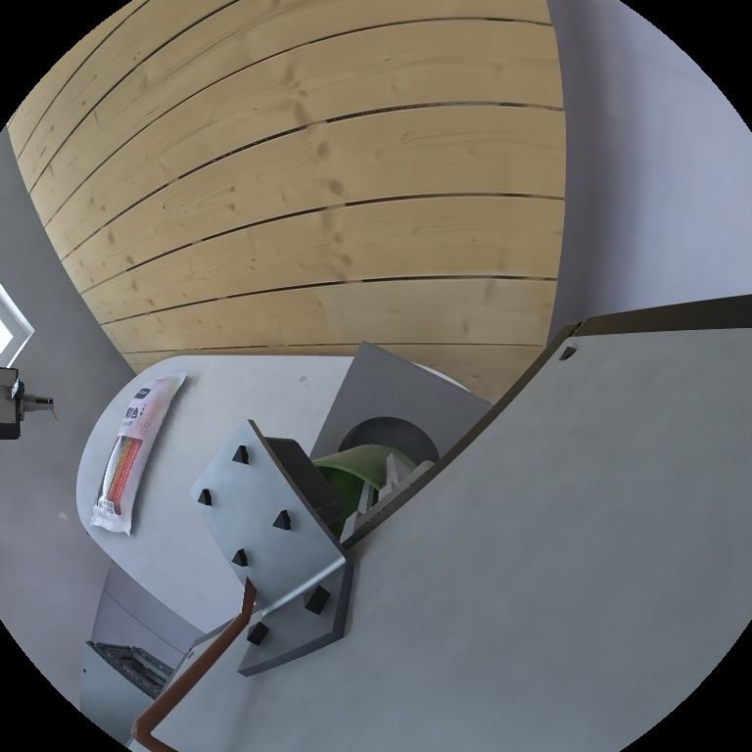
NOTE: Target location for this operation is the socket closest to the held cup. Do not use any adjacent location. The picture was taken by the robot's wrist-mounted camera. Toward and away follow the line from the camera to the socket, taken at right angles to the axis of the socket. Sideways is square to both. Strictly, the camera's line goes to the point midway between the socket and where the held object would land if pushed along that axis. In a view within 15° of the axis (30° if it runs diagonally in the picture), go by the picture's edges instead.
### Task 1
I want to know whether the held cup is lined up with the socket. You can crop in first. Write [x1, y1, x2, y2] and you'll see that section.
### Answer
[250, 400, 490, 640]
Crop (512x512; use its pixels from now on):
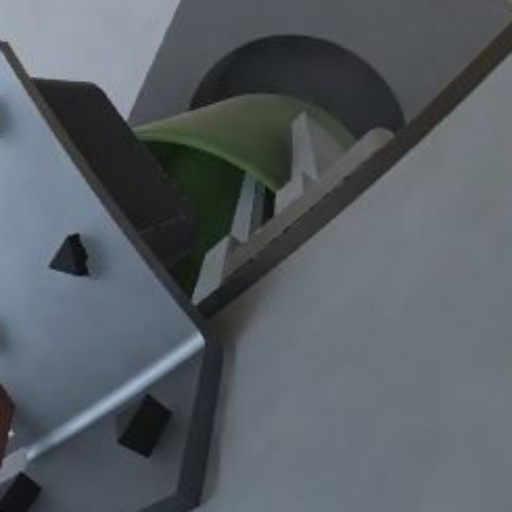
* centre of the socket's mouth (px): (293, 147)
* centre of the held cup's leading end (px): (266, 203)
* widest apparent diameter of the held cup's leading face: 221 px
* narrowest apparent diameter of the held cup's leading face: 206 px
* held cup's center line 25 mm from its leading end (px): (246, 223)
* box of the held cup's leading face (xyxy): [162, 93, 378, 304]
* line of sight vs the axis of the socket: 22°
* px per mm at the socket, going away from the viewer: 2.7
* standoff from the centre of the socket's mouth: 8.2 mm
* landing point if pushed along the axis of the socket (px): (272, 194)
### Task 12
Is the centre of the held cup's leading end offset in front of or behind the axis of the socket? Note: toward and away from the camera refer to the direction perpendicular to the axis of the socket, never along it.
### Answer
behind
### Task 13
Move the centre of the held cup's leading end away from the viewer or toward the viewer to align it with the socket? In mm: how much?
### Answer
19.7 mm toward
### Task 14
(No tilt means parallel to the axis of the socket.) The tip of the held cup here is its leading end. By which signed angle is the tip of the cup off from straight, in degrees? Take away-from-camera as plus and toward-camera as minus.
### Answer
+7°
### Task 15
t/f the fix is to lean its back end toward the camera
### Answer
false
